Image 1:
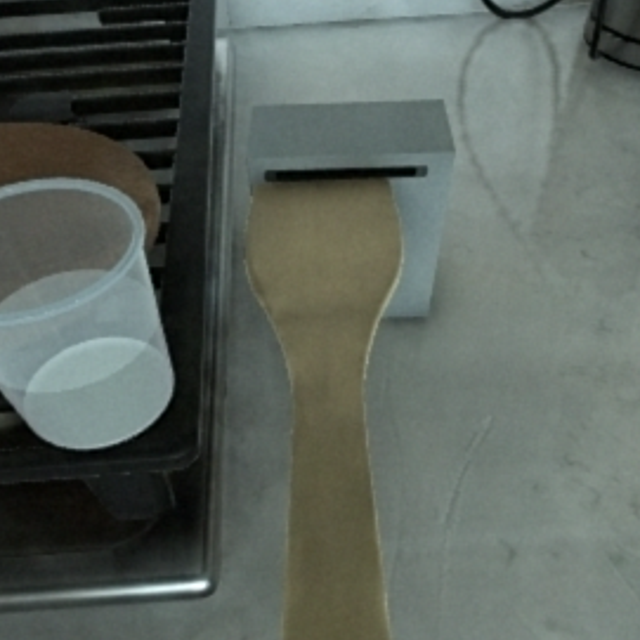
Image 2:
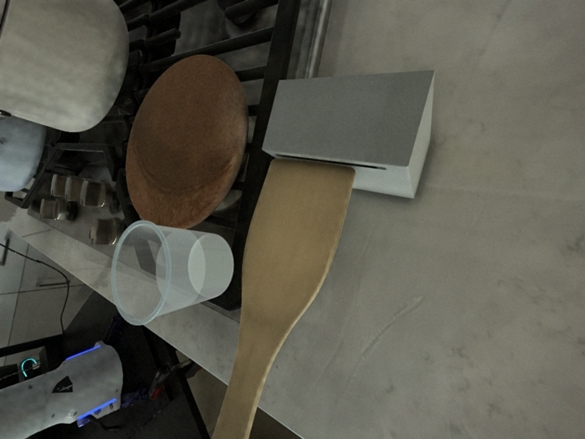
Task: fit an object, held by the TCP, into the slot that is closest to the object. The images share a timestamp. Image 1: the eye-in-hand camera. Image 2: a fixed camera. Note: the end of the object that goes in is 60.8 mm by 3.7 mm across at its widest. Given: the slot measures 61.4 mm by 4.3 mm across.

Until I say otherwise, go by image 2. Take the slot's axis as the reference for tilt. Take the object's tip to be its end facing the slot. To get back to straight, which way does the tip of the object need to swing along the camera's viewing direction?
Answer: Toward the camera
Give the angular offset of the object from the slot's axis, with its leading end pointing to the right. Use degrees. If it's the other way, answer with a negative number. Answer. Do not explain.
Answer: 1.2
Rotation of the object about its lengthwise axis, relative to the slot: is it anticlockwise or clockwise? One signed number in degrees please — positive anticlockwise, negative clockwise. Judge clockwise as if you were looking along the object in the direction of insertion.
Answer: 0.6
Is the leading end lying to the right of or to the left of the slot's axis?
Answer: left
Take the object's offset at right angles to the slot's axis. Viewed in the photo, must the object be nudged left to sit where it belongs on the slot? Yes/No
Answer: No
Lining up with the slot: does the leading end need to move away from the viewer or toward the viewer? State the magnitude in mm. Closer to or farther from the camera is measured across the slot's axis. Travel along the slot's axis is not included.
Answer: toward, 7.7 mm
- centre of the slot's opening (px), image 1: (345, 173)
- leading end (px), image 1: (321, 182)
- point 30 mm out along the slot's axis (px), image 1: (347, 214)
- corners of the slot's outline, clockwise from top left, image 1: (274, 170), (417, 166), (416, 176), (275, 180)
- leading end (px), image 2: (310, 161)
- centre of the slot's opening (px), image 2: (324, 161)
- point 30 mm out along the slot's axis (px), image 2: (311, 210)
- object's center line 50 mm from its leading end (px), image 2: (288, 238)
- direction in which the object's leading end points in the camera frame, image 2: [0.28, -0.96, 0.04]
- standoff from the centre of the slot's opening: 0.6 mm
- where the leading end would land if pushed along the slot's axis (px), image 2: (311, 160)
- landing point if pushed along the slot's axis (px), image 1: (321, 182)
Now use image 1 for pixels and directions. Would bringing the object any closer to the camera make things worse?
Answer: No
